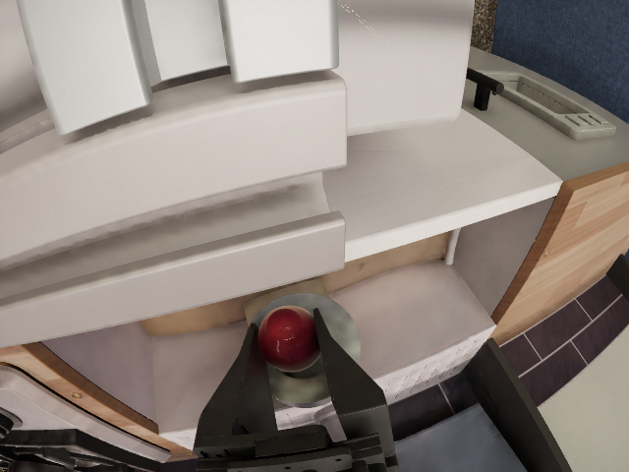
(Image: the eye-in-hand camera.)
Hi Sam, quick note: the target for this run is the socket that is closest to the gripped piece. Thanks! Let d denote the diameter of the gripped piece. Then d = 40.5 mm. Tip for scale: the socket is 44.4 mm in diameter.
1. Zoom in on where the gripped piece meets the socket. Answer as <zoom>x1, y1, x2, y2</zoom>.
<zoom>230, 280, 380, 430</zoom>
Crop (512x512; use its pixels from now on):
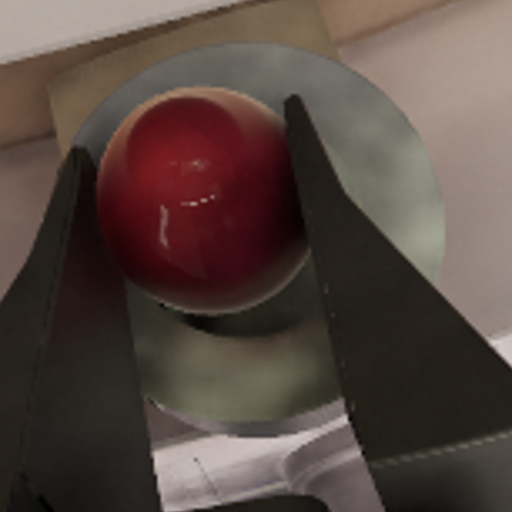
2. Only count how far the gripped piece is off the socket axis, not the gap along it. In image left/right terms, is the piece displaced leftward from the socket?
Yes
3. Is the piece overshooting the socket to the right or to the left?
left
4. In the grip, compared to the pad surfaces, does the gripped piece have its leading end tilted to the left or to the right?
Left
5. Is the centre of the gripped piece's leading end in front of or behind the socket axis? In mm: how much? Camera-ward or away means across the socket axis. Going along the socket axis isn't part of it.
3.3 mm behind
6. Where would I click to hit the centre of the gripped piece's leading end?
(213, 211)
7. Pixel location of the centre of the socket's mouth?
(243, 222)
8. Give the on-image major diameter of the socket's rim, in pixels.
236
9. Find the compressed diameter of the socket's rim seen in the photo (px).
223
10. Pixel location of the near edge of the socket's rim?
(278, 333)
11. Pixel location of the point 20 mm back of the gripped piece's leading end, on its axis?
(199, 182)
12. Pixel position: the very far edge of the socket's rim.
(211, 117)
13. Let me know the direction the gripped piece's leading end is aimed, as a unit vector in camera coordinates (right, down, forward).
[0.06, 0.55, 0.83]
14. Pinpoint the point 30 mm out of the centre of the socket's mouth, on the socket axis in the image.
(231, 175)
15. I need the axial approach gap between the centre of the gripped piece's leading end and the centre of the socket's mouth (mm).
1.4
